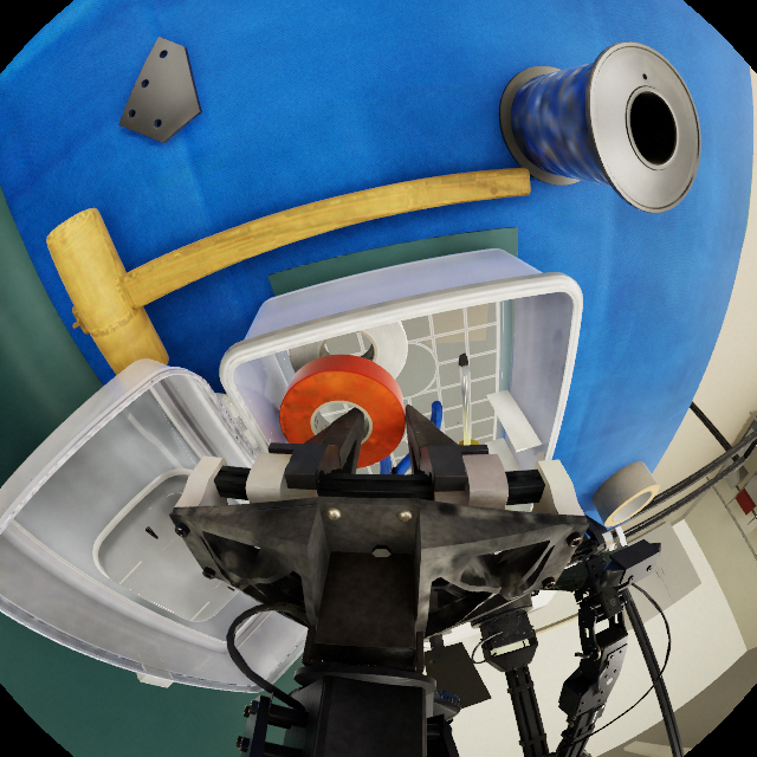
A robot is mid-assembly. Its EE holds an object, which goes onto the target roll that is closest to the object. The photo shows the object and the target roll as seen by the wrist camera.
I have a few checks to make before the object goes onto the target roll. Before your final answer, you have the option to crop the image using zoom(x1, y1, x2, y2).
zoom(210, 300, 480, 570)
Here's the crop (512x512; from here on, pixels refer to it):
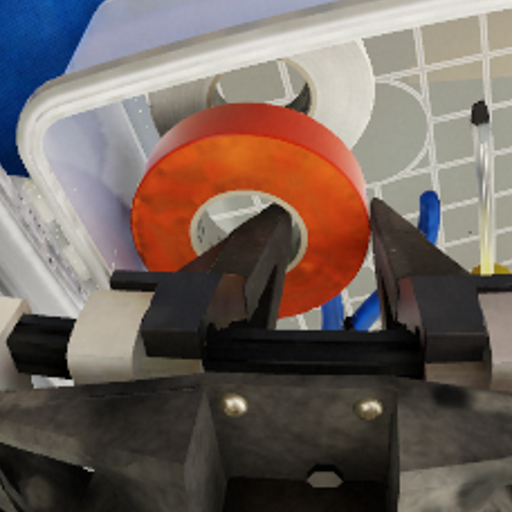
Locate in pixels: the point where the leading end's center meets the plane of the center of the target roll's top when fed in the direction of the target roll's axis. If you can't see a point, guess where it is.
(251, 168)
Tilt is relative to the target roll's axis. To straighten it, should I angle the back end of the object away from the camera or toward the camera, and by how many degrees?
Away from the camera, 5 degrees
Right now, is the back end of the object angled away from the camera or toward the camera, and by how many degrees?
Toward the camera, 5 degrees
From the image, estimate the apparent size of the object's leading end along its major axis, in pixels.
224 px
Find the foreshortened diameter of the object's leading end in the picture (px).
181 px
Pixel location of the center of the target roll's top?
(262, 102)
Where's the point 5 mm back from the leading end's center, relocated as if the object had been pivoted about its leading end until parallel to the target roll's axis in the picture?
(253, 212)
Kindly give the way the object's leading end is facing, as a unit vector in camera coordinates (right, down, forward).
[0.00, -0.52, 0.85]
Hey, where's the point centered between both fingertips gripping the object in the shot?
(330, 215)
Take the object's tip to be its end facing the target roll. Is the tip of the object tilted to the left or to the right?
The tip is tilted to the right.
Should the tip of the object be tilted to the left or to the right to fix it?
The tip should be tilted to the left.
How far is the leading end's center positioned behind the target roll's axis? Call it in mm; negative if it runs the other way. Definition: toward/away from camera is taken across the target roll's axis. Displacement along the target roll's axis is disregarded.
27
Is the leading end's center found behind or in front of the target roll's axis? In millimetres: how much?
behind, 27 mm
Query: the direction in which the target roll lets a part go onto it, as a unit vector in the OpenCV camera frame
[-0.11, -0.60, 0.80]
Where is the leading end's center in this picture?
(253, 201)
